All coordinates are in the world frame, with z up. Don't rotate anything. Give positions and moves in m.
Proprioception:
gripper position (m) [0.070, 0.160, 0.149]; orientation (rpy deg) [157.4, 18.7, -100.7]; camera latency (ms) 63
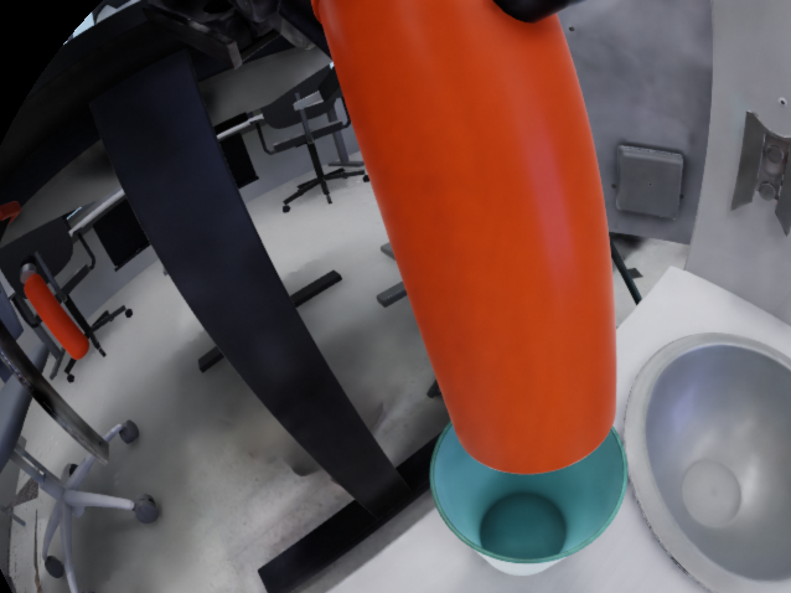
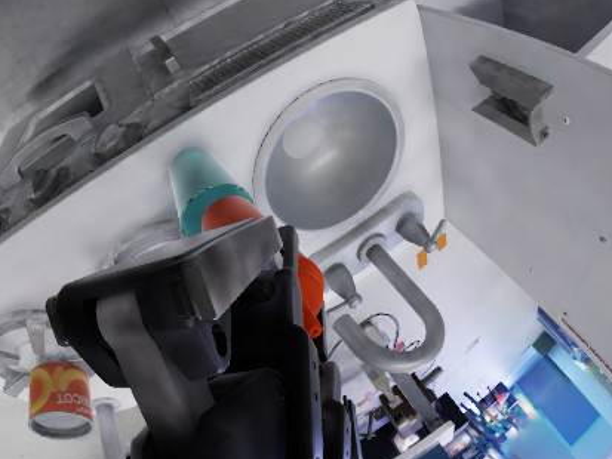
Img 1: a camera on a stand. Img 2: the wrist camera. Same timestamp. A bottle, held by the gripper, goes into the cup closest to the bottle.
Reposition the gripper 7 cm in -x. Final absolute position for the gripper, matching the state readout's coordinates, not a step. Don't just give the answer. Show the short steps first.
Now at [0.070, 0.160, 0.149]
Move by [-0.070, 0.000, 0.000]
x: 0.070 - 0.070 = 0.000
y: 0.160 + 0.000 = 0.160
z: 0.149 + 0.000 = 0.149
=> [0.000, 0.160, 0.149]

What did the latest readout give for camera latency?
63 ms

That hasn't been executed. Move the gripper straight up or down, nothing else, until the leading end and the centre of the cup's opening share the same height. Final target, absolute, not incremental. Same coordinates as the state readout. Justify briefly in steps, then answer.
Now at [0.070, 0.160, 0.149]
Move by [0.000, 0.000, -0.014]
x: 0.070 + 0.000 = 0.070
y: 0.160 + 0.000 = 0.160
z: 0.149 - 0.014 = 0.135
=> [0.070, 0.160, 0.135]
